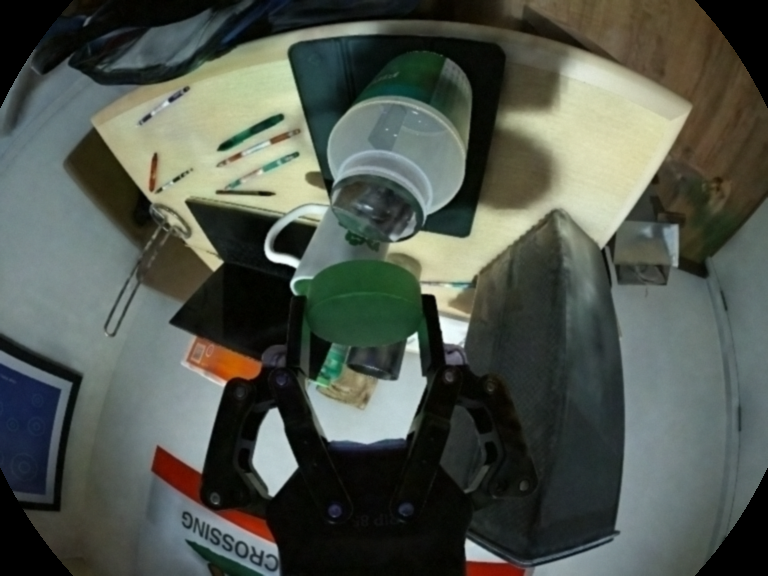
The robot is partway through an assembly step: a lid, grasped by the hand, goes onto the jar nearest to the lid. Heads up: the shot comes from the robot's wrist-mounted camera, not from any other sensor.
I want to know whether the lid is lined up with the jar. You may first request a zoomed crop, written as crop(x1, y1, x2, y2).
crop(250, 90, 500, 340)
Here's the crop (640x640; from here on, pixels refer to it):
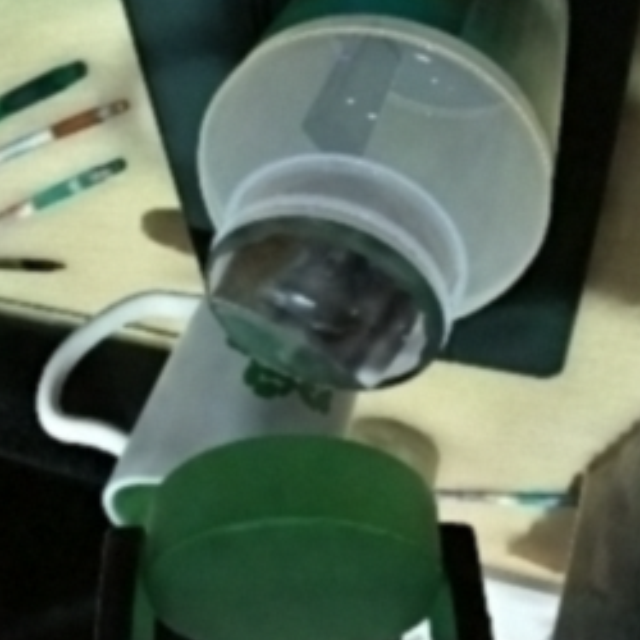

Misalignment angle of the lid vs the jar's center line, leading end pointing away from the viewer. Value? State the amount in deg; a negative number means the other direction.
10.2

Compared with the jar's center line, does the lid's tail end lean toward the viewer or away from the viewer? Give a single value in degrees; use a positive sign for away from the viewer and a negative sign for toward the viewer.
-10.2

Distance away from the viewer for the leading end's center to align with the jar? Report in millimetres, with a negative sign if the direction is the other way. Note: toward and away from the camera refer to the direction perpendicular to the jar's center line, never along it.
-30.7

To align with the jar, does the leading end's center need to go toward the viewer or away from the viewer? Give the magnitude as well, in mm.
30.7 mm toward
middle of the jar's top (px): (319, 315)
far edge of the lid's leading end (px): (274, 590)
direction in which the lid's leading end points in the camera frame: [-0.04, -0.83, 0.55]
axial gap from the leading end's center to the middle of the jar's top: 29.7 mm
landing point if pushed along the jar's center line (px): (330, 411)
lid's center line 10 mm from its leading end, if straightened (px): (279, 567)
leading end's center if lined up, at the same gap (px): (272, 440)
